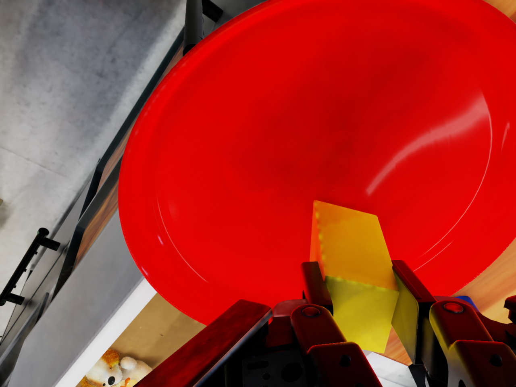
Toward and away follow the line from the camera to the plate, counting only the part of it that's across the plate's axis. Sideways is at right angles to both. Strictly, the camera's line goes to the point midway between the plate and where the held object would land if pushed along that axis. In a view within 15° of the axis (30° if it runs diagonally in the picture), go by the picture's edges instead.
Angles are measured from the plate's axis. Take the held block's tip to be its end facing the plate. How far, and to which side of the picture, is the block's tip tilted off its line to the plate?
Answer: 7.4° to the right
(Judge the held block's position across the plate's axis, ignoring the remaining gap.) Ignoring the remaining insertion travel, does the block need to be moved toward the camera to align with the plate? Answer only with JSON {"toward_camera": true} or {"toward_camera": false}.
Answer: {"toward_camera": true}
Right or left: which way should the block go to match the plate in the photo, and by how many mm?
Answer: Right, 4 mm
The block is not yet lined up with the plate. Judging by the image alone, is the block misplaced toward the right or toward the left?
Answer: Toward the left
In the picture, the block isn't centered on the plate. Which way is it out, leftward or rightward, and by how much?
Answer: Leftward, 4 mm
